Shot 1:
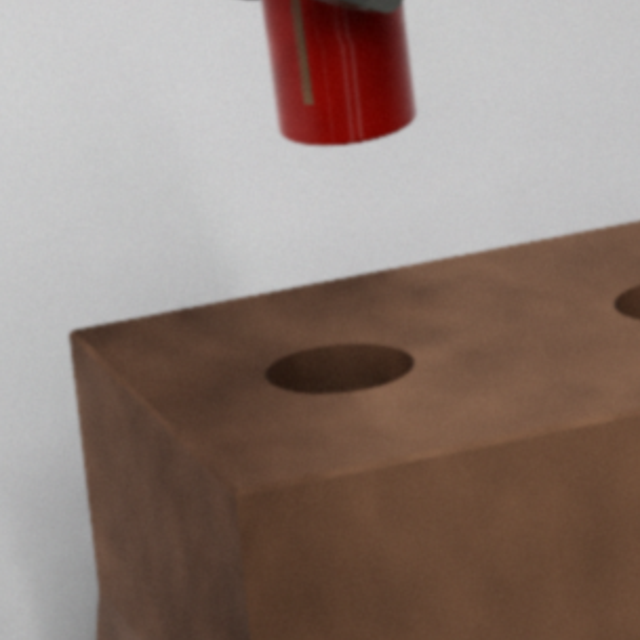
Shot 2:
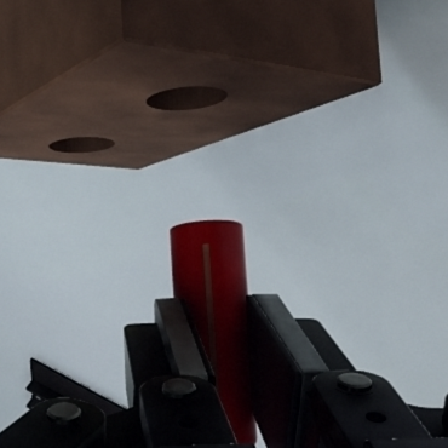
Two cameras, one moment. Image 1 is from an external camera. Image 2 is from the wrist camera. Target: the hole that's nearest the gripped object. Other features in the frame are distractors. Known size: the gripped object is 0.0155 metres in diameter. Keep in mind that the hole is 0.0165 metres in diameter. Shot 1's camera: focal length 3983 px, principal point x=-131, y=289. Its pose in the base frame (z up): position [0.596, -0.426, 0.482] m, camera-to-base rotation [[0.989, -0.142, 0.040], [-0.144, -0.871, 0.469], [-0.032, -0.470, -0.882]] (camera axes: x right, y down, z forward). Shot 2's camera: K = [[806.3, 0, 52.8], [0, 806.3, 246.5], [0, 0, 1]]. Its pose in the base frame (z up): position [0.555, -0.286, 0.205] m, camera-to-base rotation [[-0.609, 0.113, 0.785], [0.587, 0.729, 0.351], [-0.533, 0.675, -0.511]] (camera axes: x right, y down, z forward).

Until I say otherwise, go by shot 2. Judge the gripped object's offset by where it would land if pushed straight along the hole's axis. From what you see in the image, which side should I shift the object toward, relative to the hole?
The left

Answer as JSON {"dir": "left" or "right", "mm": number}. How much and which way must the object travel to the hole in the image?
{"dir": "left", "mm": 2}

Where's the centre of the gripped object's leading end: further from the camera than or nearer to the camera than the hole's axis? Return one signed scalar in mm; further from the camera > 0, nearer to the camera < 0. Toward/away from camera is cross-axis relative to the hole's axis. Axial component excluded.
+10

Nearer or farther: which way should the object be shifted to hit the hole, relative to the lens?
Nearer

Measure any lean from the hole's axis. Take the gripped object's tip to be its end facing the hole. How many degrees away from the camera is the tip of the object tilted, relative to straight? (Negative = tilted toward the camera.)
3°

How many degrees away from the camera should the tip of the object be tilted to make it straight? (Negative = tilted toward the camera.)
-3°
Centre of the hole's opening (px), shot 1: x=339, y=368
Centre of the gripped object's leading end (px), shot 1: x=348, y=123
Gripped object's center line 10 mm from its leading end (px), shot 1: x=336, y=38
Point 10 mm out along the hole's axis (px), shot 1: x=331, y=283
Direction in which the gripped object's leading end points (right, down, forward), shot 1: [0.17, 0.93, 0.33]
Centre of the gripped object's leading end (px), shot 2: x=205, y=226
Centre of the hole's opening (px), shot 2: x=186, y=98
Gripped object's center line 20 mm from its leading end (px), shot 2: x=212, y=320
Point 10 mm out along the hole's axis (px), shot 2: x=189, y=146
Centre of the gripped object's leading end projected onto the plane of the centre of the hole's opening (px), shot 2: x=198, y=111
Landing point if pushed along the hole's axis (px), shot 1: x=367, y=336

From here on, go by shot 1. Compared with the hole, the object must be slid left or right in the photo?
Left

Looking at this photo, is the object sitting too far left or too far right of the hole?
It's sitting too far right.
